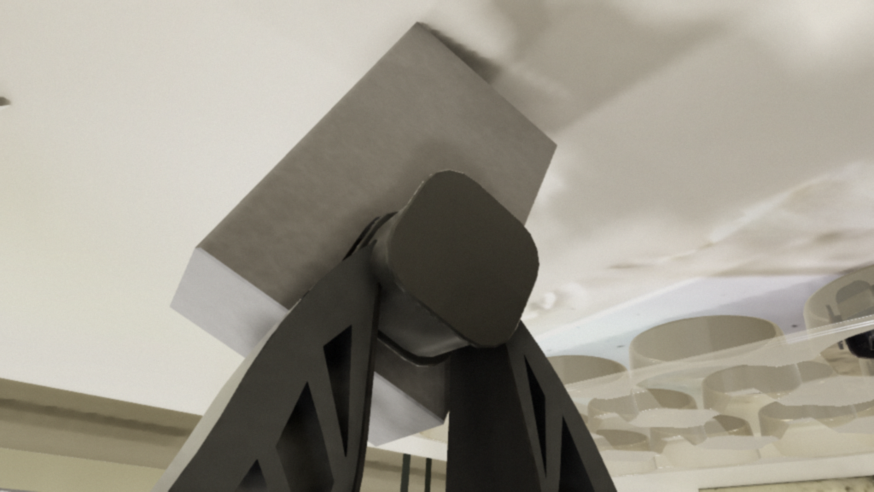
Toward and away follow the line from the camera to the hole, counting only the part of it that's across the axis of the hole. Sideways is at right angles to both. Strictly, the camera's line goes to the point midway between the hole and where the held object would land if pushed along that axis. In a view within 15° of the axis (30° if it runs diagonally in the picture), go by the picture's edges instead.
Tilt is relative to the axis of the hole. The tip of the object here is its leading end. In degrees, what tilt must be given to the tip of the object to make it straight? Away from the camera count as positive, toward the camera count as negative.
-4°

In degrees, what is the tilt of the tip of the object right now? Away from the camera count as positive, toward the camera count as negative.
+4°

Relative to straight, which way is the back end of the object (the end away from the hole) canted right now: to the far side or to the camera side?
Camera side

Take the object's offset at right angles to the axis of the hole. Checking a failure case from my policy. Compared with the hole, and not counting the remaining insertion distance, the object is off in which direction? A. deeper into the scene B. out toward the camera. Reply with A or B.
B

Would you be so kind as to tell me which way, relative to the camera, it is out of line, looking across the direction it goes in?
Toward the camera

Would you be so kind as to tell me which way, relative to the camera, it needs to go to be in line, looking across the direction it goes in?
Away from the camera

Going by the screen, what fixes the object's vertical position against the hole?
Bring it higher

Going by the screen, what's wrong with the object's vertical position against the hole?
It's low

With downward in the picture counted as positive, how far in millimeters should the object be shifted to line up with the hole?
-1.4 mm

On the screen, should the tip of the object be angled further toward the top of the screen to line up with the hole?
No

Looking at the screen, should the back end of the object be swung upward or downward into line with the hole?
upward

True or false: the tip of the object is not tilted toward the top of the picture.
False
